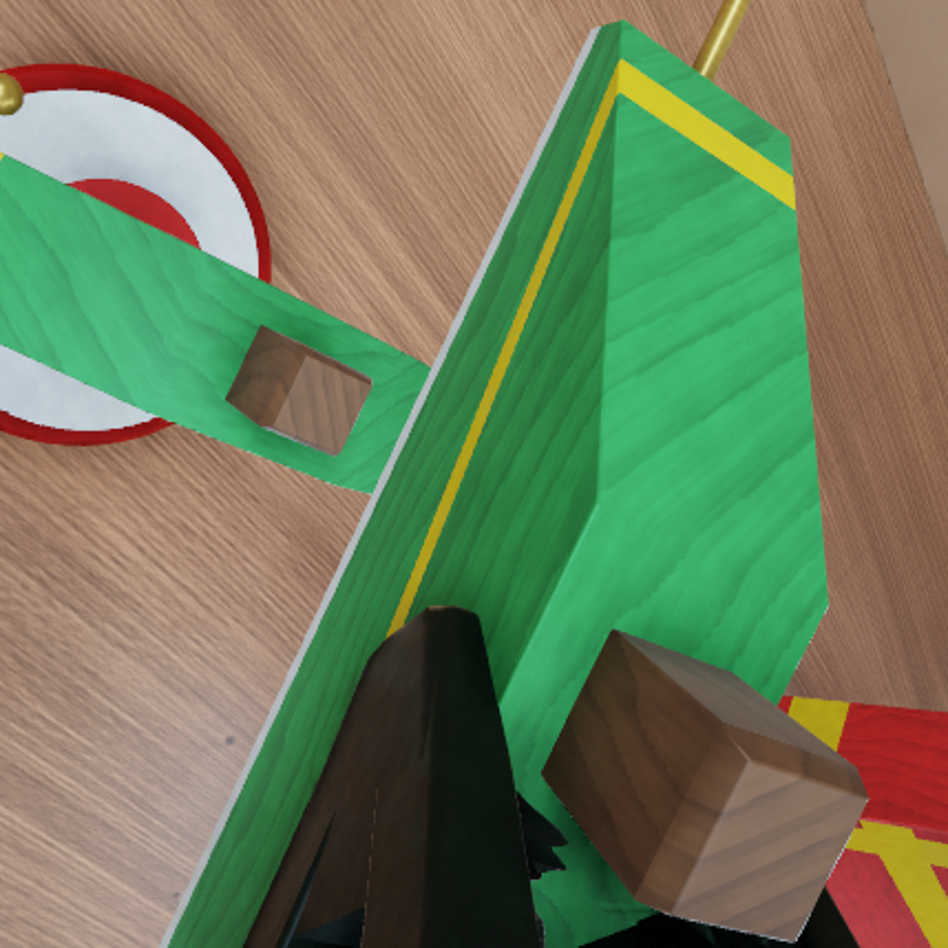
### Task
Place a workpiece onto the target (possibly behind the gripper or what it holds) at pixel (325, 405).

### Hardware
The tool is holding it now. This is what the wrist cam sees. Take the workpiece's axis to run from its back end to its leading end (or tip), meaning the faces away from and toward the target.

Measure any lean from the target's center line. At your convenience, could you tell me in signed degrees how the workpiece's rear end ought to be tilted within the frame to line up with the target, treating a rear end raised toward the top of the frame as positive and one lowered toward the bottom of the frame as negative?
-3°
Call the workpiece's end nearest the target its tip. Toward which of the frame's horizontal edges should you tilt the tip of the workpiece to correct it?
Toward the top edge
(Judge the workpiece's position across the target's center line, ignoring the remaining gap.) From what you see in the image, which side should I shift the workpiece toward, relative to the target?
The left
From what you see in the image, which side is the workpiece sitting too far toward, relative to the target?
The right
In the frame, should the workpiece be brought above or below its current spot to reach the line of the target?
Above
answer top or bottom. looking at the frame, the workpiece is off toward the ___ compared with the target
bottom
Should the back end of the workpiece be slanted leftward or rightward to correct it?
It should be slanted rightward.
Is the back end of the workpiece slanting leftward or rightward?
It slants leftward.
